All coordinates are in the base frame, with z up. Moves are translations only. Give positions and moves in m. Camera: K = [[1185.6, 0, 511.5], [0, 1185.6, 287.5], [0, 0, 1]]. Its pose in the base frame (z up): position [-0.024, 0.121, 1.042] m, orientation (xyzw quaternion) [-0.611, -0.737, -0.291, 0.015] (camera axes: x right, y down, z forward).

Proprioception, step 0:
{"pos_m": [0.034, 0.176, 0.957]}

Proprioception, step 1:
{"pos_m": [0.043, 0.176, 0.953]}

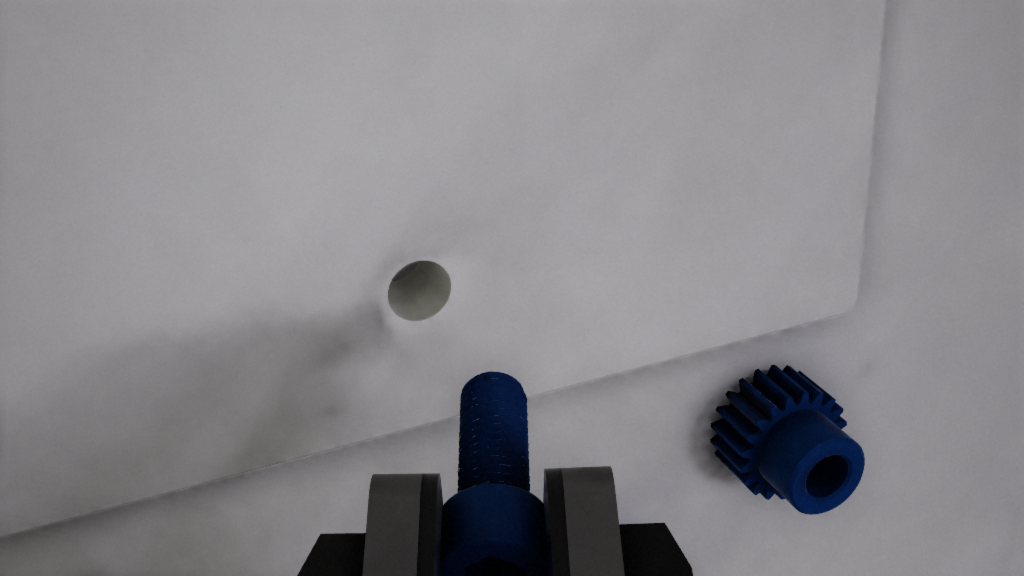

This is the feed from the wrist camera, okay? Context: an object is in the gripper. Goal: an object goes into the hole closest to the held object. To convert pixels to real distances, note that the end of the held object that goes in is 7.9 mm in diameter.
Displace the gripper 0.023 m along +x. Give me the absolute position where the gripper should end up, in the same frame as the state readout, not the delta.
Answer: [0.066, 0.176, 0.953]
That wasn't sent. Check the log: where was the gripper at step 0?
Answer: [0.034, 0.176, 0.957]
